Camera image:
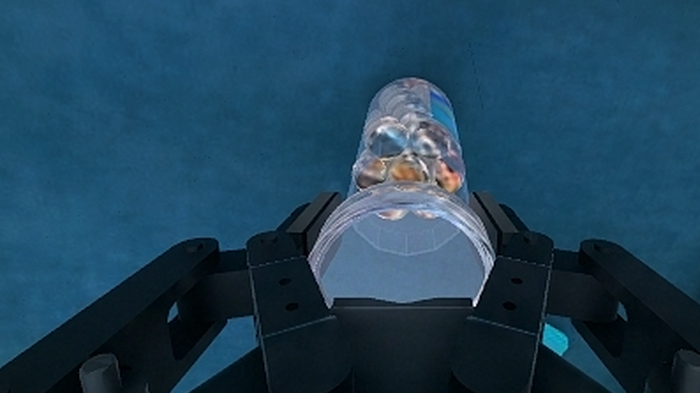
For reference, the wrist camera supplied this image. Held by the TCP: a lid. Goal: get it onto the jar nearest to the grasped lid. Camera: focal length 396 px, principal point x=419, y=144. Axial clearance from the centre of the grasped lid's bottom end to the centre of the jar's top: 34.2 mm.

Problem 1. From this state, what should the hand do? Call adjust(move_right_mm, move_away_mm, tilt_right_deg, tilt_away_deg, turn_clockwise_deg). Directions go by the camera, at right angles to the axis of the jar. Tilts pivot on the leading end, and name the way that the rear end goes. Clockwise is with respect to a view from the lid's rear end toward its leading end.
adjust(2.1, -0.7, 0, 8, 0)
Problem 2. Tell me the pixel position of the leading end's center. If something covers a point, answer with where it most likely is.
x=403, y=263
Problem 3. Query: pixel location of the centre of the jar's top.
x=408, y=204
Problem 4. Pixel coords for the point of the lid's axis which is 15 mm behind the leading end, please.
x=404, y=291
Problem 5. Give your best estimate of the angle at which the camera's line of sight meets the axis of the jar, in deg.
30.7 degrees
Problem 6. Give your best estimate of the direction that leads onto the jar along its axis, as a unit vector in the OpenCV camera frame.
[-0.04, -0.37, 0.93]
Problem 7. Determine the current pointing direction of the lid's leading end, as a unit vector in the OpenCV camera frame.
[-0.05, -0.23, 0.97]
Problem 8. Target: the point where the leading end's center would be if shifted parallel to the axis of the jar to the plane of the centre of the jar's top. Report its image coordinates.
x=403, y=206
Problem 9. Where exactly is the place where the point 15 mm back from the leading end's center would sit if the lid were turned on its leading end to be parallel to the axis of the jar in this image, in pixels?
x=404, y=298
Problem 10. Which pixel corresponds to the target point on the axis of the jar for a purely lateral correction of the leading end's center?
x=410, y=261
